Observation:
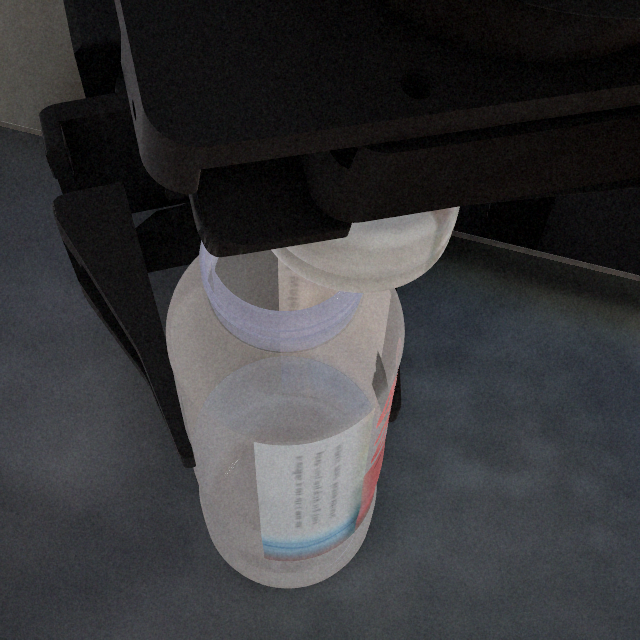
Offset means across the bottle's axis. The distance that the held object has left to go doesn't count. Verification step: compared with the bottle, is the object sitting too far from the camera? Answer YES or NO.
YES
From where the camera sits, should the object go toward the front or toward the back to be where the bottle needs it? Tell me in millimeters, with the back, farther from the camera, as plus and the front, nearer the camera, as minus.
-5.4 mm
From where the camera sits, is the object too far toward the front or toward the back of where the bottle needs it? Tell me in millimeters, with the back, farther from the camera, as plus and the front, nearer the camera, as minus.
+5.4 mm
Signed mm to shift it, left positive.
14.1 mm
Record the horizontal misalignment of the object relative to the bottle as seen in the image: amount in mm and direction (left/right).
14.1 mm right
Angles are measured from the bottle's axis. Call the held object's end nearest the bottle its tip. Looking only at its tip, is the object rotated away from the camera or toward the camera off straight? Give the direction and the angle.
Toward the camera, 2°
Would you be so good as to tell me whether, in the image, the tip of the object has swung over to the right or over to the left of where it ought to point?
It has swung 6° over to the left.
